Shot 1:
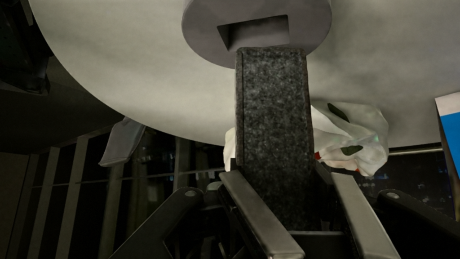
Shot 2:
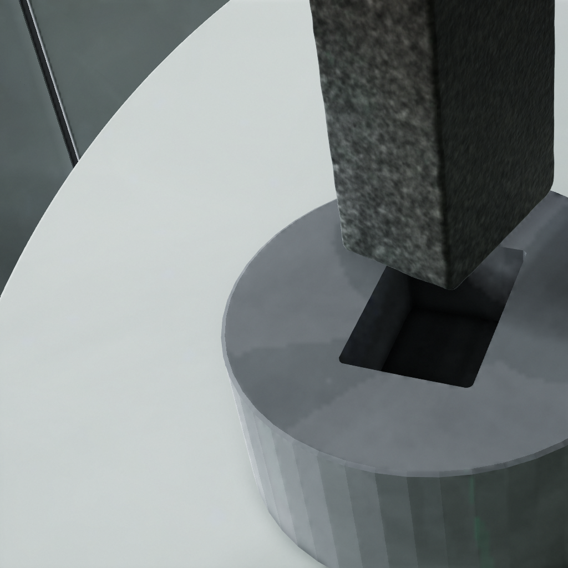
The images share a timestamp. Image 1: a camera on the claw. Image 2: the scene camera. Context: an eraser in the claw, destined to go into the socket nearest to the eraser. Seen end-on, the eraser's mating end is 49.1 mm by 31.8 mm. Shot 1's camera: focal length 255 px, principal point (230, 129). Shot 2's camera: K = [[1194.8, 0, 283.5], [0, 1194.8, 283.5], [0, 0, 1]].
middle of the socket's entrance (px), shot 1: (254, 35)
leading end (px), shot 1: (267, 58)
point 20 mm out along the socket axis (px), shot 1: (254, 57)
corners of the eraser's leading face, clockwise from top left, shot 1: (238, 45), (303, 46), (292, 69), (236, 68)
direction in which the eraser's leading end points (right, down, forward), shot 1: [0.00, -0.96, 0.28]
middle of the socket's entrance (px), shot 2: (435, 304)
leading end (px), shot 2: (450, 223)
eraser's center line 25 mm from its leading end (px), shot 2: (445, 140)
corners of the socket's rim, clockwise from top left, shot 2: (403, 232), (527, 250), (471, 389), (335, 362)
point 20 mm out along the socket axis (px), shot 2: (429, 245)
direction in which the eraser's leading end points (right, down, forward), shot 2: [0.14, 0.75, 0.64]
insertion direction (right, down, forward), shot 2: [0.15, 0.74, 0.65]
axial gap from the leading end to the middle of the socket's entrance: 20.2 mm
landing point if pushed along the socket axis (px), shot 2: (454, 283)
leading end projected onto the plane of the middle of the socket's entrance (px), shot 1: (266, 35)
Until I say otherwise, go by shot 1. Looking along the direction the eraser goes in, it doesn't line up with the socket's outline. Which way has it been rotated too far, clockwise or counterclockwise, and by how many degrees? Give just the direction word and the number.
clockwise 16
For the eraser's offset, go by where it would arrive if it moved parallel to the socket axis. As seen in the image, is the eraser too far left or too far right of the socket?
Too far right
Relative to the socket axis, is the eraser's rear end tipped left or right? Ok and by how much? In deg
right, 1°
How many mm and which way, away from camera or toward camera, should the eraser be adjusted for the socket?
1.3 mm toward the camera.
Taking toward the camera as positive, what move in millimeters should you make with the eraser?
1.3 mm
